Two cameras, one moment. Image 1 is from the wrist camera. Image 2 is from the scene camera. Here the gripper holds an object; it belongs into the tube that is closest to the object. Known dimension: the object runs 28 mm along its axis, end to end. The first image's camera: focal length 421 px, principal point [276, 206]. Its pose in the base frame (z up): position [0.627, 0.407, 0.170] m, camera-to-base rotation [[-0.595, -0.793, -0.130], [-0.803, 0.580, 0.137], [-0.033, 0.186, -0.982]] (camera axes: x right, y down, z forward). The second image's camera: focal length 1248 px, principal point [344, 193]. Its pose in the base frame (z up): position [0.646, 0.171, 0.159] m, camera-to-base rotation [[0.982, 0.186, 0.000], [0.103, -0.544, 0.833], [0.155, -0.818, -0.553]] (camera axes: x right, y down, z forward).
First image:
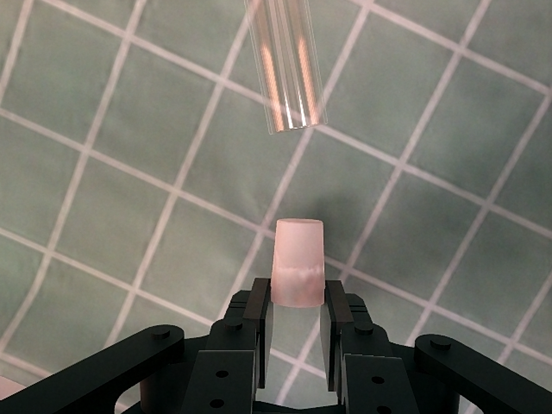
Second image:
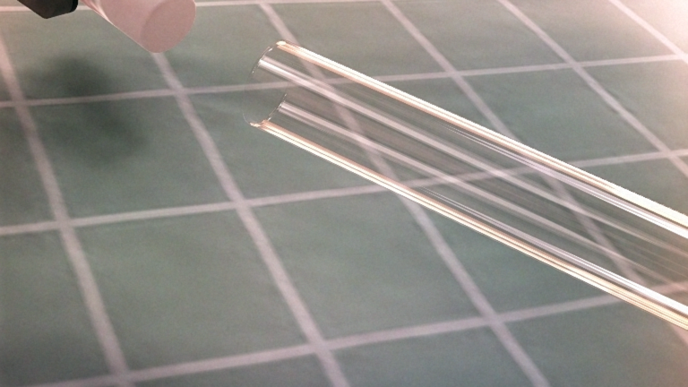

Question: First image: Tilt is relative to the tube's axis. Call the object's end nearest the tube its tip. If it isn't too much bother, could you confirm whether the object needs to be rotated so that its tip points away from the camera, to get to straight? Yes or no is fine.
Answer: No
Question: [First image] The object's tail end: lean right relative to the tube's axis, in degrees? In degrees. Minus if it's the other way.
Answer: -12
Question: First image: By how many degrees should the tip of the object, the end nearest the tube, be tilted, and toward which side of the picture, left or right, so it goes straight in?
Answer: 12° to the left
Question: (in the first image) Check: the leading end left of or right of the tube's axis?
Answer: Left
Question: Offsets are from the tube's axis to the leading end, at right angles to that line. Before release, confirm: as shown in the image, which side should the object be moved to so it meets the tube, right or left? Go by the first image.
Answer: Right
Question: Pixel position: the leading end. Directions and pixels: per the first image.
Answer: [299, 220]
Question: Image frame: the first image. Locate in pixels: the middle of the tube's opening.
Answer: [298, 129]
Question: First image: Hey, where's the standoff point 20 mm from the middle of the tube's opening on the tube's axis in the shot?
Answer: [308, 187]
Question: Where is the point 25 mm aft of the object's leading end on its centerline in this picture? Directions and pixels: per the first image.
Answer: [297, 291]
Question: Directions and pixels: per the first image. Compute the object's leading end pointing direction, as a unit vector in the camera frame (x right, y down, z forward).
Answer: [0.03, -1.00, -0.04]
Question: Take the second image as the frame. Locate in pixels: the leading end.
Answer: [170, 24]
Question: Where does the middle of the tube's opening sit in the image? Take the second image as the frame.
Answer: [268, 82]
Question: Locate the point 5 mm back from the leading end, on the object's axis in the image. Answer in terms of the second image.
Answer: [156, 13]
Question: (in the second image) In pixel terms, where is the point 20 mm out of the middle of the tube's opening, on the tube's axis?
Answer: [194, 48]
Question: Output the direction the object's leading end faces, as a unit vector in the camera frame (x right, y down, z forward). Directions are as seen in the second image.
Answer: [0.68, 0.59, -0.43]
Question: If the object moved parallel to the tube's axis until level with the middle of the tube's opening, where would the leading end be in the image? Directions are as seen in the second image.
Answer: [281, 74]
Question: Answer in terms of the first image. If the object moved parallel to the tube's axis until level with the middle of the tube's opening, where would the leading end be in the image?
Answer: [283, 131]
